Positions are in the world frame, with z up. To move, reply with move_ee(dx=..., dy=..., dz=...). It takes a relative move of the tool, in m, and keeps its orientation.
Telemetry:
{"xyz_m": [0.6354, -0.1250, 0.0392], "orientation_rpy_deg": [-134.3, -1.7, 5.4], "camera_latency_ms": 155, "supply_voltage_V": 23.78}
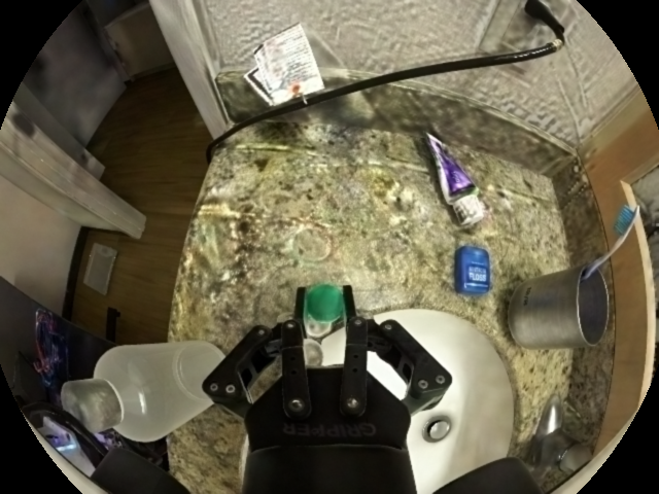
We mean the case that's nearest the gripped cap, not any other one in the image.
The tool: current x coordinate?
0.6354
